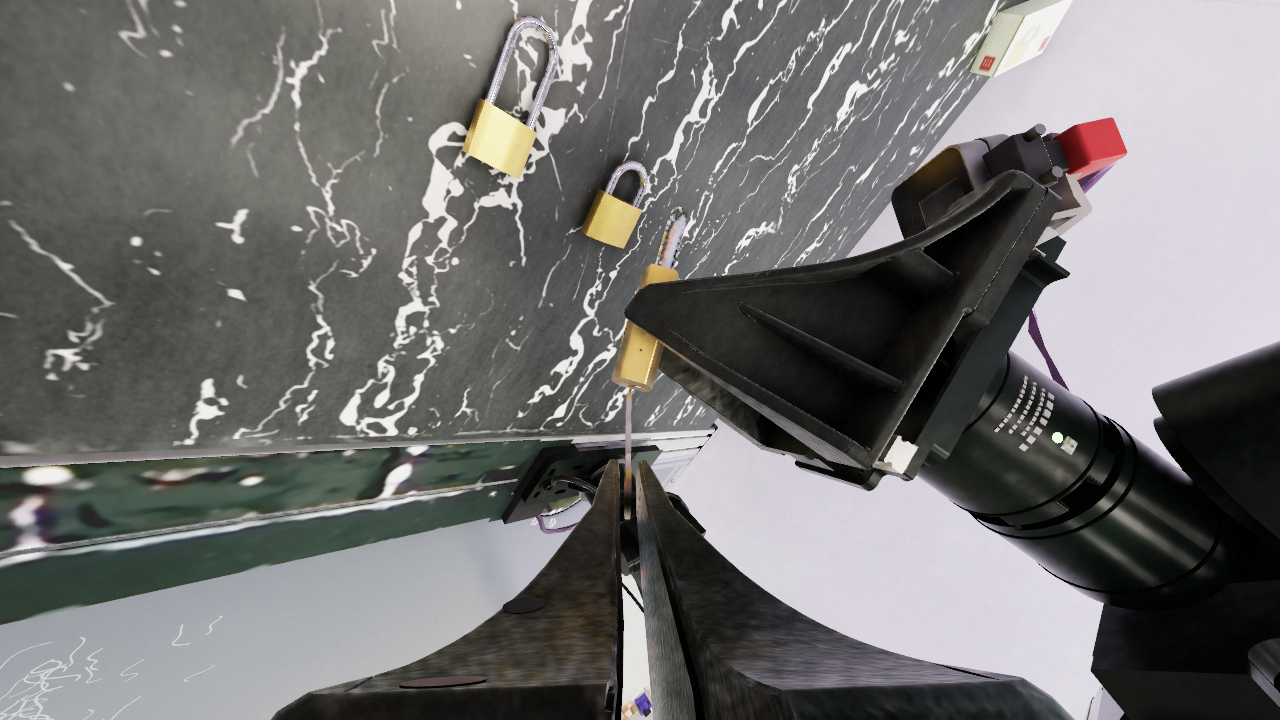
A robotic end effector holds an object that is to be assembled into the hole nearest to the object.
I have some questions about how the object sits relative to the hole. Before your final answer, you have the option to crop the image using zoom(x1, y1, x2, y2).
zoom(550, 370, 670, 490)
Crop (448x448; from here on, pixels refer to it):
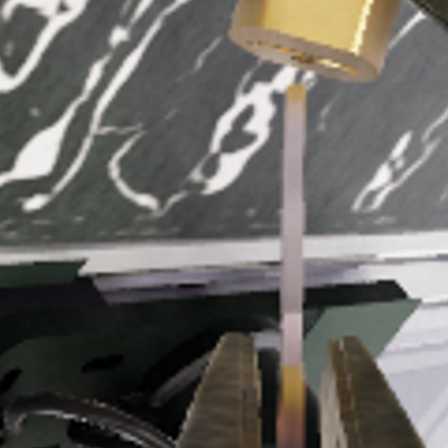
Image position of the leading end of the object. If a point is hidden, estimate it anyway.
(295, 84)
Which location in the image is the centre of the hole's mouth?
(303, 60)
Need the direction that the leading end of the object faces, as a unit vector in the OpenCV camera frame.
[0.01, -0.99, 0.17]
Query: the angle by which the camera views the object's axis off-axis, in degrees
85 degrees
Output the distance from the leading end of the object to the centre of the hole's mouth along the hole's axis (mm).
3 mm
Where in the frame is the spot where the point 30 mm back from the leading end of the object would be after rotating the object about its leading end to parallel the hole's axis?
(205, 402)
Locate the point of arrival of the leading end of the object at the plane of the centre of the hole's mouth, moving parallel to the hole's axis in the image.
(303, 54)
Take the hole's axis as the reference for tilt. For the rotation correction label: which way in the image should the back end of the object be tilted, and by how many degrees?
Left, 15°
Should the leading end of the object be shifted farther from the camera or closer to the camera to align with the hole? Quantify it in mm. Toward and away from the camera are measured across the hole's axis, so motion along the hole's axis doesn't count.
Unclear from this view: somewhere between 6 mm closer and 23 mm farther. A closer look or another angle would help.
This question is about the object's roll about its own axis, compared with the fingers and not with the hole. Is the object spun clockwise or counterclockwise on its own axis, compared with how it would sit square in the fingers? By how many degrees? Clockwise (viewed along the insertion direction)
Unclear from this view: somewhere between 7 degrees clockwise and 25 degrees counterclockwise. I'd look again from closer, or from another side.
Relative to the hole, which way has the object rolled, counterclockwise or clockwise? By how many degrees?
Unclear from this view: probably between 11 degrees clockwise and 21 degrees counterclockwise. A closer look or another angle would help.
